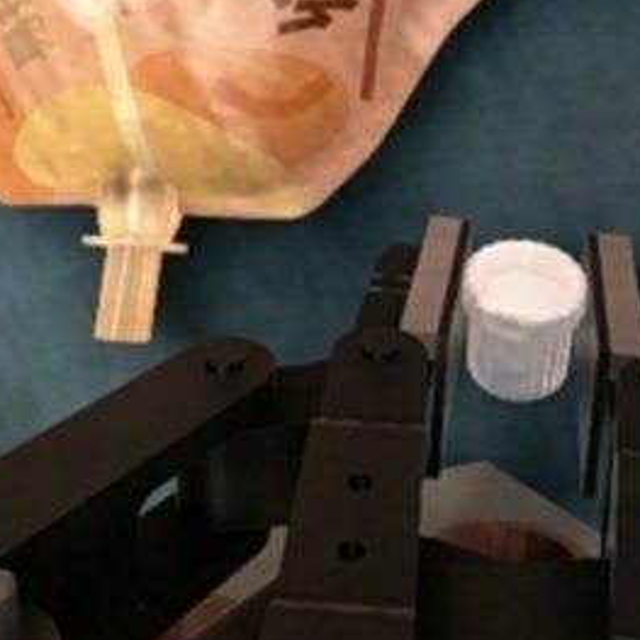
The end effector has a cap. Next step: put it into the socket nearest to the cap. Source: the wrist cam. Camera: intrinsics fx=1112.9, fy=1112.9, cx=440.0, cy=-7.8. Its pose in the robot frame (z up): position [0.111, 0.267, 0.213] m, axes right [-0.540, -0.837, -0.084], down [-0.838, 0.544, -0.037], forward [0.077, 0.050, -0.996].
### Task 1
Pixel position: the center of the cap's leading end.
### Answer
[516, 366]

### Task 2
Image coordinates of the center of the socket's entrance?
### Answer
[508, 557]

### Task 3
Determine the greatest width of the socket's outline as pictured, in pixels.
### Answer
137

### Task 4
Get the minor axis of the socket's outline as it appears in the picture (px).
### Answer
64

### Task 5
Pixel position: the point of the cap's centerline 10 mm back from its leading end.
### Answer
[521, 316]

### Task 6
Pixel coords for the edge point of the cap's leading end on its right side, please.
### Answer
[566, 371]

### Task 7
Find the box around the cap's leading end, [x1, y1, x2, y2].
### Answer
[466, 331, 566, 403]

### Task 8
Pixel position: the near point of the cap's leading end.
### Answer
[513, 403]

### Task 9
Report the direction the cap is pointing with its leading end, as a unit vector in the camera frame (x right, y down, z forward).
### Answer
[-0.04, 0.90, 0.43]

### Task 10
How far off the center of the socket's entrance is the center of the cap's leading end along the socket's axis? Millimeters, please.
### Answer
28.2 mm

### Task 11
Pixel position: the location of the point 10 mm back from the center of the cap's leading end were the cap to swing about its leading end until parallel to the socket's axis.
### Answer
[520, 302]

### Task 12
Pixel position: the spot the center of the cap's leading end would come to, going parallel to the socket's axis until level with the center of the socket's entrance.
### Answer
[505, 547]

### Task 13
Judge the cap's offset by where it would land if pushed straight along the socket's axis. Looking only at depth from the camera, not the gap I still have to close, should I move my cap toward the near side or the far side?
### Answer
Toward the near side.

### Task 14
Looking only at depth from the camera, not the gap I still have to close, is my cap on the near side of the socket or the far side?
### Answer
It's on the far side.

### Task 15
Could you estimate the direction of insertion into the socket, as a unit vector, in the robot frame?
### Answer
[-0.80, 0.59, 0.00]

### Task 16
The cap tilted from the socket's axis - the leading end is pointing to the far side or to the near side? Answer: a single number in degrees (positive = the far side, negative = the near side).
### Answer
27

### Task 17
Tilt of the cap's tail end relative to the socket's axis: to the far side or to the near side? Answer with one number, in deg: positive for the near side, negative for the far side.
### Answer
27

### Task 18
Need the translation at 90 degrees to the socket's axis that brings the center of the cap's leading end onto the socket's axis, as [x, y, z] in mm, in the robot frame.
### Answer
[-0.3, -0.5, 3.2]
